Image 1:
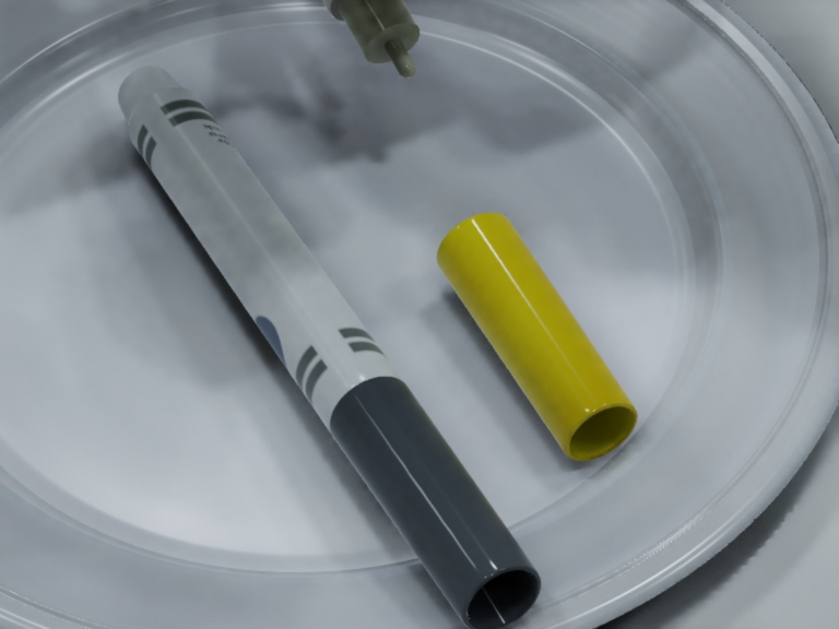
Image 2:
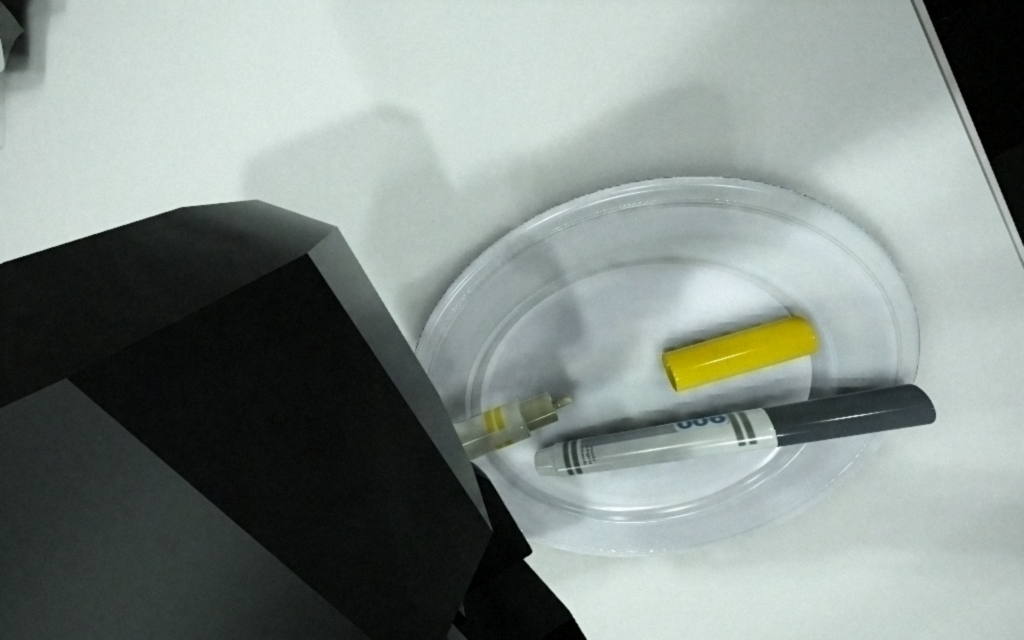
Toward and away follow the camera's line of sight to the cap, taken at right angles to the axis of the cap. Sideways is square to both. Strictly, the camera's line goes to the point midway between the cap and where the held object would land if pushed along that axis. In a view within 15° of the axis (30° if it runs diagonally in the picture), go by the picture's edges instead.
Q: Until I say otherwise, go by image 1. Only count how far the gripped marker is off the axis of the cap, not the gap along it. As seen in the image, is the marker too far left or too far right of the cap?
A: Too far right
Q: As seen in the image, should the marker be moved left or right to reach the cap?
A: Left
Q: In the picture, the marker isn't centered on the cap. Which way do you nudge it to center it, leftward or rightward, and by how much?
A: Leftward, 7.4 mm
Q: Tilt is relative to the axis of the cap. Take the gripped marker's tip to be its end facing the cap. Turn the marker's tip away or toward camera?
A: toward
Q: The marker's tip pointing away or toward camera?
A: away
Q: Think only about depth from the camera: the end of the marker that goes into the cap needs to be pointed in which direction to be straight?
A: Toward the camera
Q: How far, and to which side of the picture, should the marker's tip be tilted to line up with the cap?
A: 4° to the right
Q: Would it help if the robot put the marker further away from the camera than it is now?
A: Yes
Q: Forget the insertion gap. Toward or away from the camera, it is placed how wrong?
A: Too much toward the camera
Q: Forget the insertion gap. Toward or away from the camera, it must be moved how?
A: Away from the camera
